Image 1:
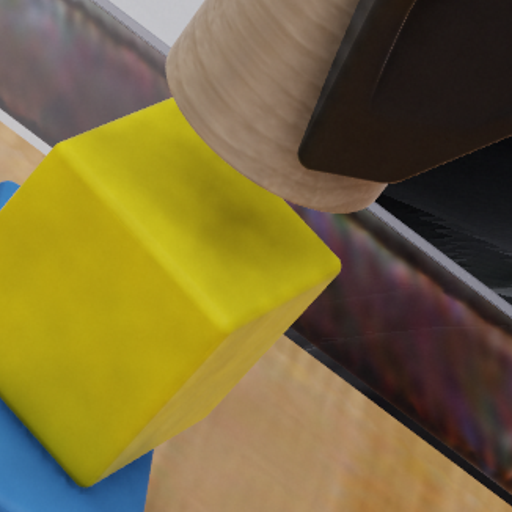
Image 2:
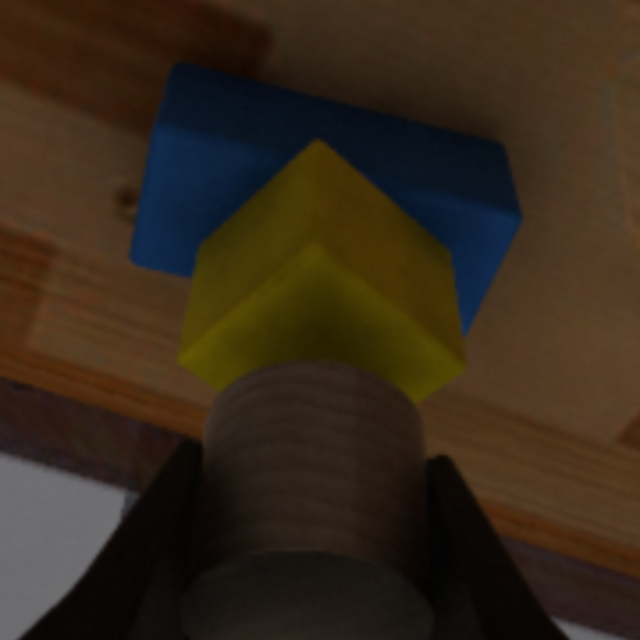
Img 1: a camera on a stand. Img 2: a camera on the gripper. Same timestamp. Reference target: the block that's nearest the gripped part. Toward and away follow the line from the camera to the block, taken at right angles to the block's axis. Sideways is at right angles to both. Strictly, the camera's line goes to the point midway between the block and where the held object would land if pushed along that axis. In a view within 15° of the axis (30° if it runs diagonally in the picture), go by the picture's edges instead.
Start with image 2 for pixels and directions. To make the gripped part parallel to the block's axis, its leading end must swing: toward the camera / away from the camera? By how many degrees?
away, 4°
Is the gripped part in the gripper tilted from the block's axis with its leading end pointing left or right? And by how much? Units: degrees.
right, 1°
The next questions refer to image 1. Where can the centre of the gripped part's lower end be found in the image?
(273, 122)
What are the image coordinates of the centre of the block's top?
(206, 203)
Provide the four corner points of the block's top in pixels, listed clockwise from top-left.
(55, 138), (184, 88), (350, 264), (231, 330)
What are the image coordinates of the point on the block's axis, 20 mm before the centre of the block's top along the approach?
(304, 92)
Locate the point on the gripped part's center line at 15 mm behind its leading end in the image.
(340, 33)
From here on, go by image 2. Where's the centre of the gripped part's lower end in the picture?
(314, 434)
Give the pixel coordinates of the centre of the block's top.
(321, 367)
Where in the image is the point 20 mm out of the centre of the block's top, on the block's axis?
(318, 467)
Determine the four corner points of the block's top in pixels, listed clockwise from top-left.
(171, 364), (313, 244), (472, 371), (327, 469)
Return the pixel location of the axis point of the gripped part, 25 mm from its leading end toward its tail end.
(307, 593)
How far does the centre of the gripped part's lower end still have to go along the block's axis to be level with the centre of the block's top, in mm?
14.0 mm
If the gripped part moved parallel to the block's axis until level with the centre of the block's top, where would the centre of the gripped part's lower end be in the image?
(316, 367)
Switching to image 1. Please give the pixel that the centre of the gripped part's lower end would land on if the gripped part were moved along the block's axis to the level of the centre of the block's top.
(206, 199)
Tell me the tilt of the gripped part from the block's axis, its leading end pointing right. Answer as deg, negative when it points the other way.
4
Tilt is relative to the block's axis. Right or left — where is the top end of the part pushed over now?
It is pushed over to the left.
